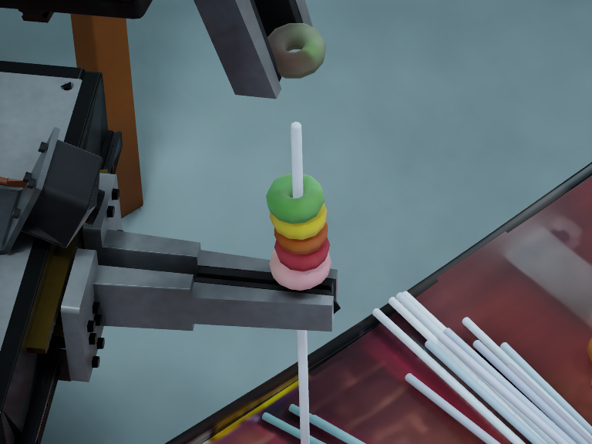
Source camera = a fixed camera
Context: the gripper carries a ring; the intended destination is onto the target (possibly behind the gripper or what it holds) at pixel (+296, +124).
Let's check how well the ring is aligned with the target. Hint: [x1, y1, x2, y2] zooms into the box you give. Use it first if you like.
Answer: [220, 10, 400, 190]
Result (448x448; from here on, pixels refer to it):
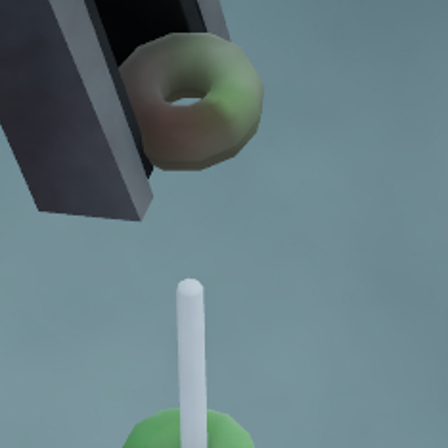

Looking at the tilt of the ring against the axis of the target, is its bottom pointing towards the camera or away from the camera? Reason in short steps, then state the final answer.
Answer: If it were straight, the ring would be seen about 48° from end-on
It's seen about 44° from end-on
Its tail end leans 48 - 44 = 4° towards the camera, so its bottom points away from the camera
Final answer: away

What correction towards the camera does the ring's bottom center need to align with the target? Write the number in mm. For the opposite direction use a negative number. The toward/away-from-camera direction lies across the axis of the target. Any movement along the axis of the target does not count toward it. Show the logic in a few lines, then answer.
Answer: Bottom at (189, 124), target at (189, 285)
Gap along the axis ≈ 28.5 mm
Pushed straight on, it lands at (192, 300)
Its miss has a component of 14.6 px towards the camera
Scale that way ≈ 5.77 px/mm
Offset = 14.6 / 5.77 = 2.5 mm
Final answer: -2.5

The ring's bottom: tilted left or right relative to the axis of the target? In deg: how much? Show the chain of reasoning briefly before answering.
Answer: Bottom at (189, 124)
10 mm back along its center line: (181, 64)
If it were straight, that would be at (188, 59)
The difference has a component of 7.5 px left
At about 8.67 px/mm, that's 7.5 / 8.67 = 0.9 mm
Its tail end leans asin(0.9 / 10) = 5° that way, so its bottom points right
Final answer: right, 5 deg

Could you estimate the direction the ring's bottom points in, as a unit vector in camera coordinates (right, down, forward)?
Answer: [0.10, 0.63, 0.77]

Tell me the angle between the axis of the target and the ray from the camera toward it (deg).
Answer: 46 deg

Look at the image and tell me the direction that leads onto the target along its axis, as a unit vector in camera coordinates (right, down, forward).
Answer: [0.01, 0.69, 0.73]

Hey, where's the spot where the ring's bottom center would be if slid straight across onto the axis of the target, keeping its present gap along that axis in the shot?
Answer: (186, 109)
